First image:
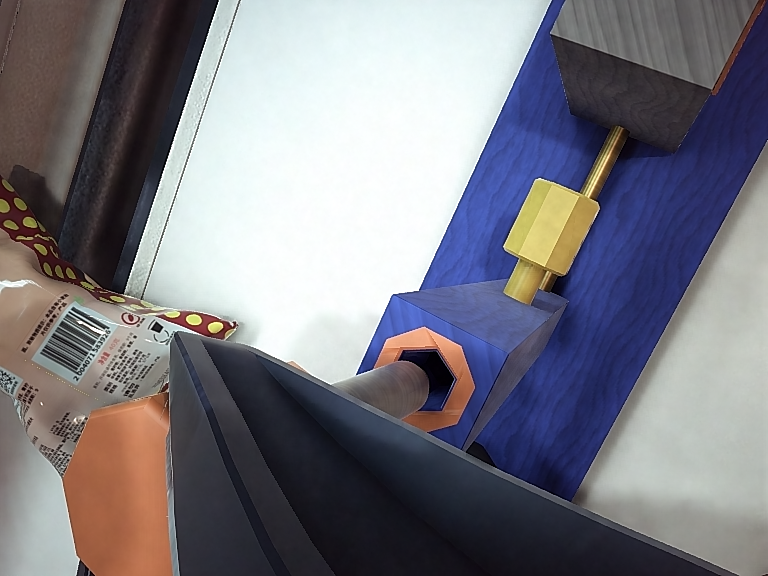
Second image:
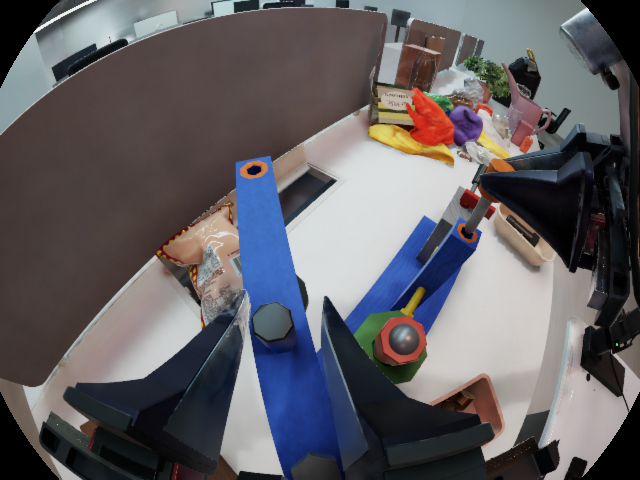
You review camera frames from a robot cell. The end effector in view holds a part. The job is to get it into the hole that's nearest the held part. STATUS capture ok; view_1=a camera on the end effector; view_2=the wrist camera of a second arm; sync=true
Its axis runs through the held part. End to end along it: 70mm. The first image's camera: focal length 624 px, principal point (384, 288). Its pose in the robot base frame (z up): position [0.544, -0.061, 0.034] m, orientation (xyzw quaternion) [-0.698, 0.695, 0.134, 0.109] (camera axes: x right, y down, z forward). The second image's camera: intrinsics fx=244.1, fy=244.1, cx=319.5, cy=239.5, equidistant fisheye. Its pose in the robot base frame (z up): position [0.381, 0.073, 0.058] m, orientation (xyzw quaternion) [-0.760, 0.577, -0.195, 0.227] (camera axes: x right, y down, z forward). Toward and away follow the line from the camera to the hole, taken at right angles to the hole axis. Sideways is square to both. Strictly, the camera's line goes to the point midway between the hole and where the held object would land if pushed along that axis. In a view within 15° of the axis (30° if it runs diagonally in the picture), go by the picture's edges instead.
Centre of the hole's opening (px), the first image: (421, 380)
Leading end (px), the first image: (414, 382)
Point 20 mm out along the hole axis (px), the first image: (387, 401)
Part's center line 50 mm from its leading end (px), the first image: (260, 452)
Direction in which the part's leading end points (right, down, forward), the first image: [0.42, -0.03, 0.91]
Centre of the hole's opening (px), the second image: (467, 232)
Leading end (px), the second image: (468, 231)
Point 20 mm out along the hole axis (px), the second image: (478, 218)
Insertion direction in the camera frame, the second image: [-0.03, 0.57, 0.82]
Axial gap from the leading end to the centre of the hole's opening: 2.3 mm
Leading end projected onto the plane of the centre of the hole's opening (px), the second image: (466, 232)
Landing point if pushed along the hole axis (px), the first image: (417, 380)
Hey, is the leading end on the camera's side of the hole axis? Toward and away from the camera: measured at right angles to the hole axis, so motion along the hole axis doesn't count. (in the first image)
No
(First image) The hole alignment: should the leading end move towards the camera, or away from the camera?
Towards
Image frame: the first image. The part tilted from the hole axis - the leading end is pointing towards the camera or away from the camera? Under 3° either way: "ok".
Towards
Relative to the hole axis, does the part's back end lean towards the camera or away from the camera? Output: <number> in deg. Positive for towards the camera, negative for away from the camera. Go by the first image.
-4
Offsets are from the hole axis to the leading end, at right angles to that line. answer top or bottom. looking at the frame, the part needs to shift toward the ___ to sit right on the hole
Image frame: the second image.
bottom
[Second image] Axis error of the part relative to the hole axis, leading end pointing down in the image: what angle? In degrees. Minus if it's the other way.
4
